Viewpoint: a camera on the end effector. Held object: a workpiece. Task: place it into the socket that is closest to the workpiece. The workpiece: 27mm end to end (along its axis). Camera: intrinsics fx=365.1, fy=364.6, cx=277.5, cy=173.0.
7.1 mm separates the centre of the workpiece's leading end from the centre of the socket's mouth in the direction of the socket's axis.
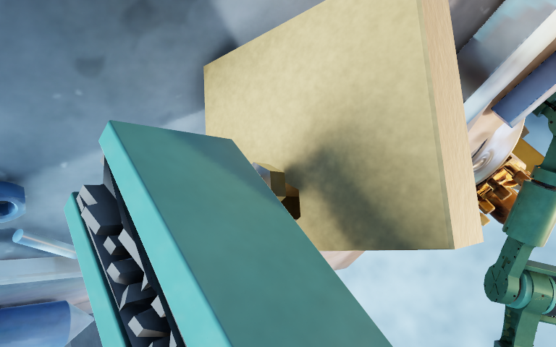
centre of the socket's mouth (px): [281, 205]
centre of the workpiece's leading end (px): [269, 187]
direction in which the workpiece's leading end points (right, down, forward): [0.66, 0.07, 0.75]
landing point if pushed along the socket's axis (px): [288, 188]
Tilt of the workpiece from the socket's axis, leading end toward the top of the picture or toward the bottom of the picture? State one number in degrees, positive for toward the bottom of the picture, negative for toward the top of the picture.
0
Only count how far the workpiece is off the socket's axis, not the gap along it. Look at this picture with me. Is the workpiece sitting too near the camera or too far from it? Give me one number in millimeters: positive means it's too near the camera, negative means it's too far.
+2 mm
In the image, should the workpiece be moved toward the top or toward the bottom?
Bottom
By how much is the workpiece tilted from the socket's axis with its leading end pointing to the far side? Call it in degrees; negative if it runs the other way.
0
